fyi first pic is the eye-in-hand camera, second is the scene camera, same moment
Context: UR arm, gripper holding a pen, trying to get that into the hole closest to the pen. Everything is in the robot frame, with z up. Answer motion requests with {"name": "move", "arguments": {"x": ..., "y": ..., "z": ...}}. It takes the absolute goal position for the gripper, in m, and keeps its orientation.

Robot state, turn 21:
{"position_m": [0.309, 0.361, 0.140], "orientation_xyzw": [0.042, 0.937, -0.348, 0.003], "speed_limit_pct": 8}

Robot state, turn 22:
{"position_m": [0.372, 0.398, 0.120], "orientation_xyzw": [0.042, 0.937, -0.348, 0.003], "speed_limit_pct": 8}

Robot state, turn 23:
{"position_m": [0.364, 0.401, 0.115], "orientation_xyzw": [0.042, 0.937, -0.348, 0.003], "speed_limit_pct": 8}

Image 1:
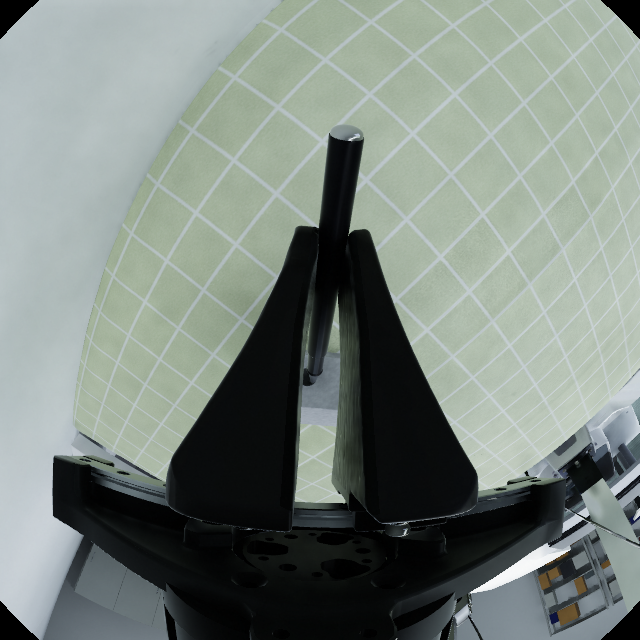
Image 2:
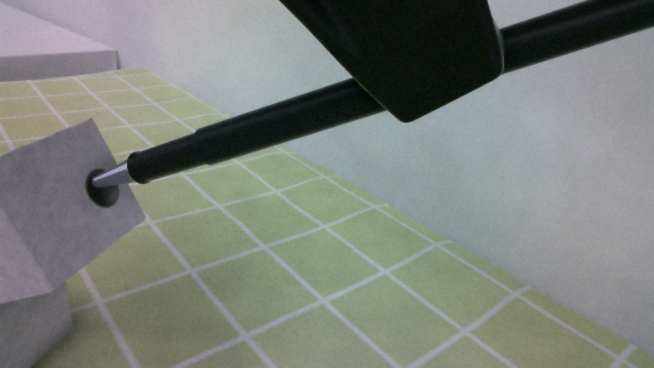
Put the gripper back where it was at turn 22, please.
{"name": "move", "arguments": {"x": 0.372, "y": 0.398, "z": 0.120}}

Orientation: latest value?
[0.042, 0.937, -0.348, 0.003]

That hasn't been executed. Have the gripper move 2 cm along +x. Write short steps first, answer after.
Now at [0.364, 0.401, 0.115]
Move by [0.020, 0.000, 0.000]
x: 0.364 + 0.020 = 0.384
y: 0.401 + 0.000 = 0.401
z: 0.115 + 0.000 = 0.115
Answer: {"name": "move", "arguments": {"x": 0.384, "y": 0.401, "z": 0.115}}
